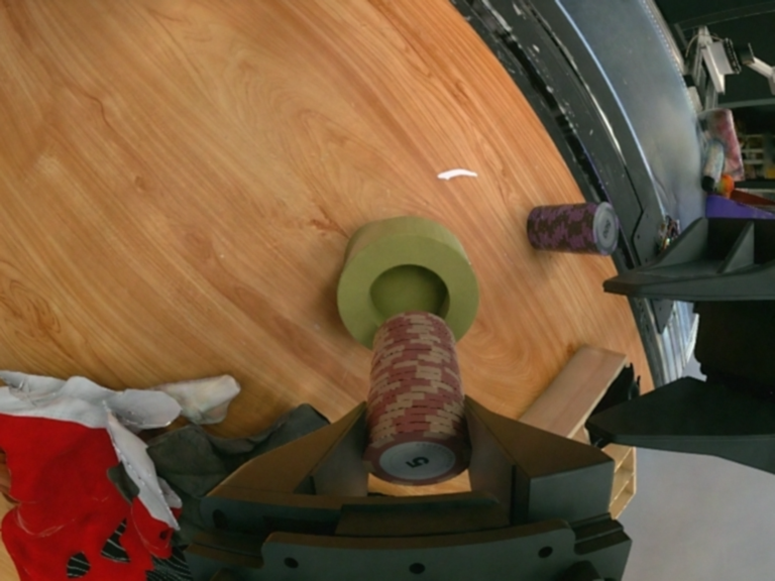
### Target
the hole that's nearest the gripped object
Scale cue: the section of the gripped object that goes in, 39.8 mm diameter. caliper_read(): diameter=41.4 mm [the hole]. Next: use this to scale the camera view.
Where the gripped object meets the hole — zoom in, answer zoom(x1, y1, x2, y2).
zoom(220, 170, 570, 520)
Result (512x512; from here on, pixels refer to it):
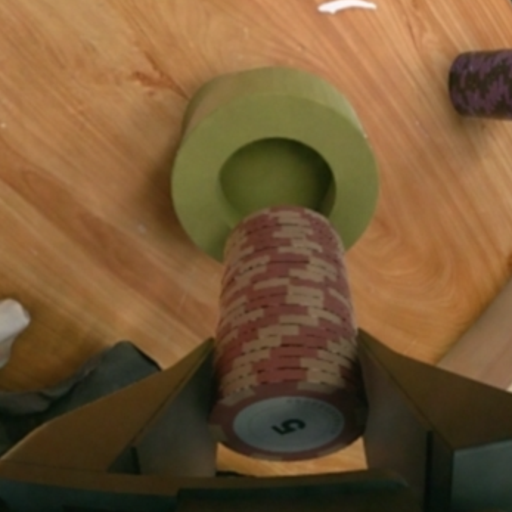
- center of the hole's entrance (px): (275, 194)
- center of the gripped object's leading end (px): (284, 253)
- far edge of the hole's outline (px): (277, 245)
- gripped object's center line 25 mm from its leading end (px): (285, 307)
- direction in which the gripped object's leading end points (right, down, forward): [0.04, -0.52, 0.86]
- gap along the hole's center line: 10.9 mm
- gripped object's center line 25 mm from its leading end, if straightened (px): (285, 302)
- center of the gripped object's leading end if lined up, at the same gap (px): (276, 210)

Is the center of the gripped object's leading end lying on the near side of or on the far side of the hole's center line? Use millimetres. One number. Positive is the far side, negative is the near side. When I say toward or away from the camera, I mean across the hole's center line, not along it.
16.8

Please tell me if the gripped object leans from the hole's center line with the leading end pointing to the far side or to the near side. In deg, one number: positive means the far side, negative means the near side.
-5

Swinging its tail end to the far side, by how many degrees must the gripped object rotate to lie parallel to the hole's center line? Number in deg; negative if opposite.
-5
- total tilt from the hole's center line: 5°
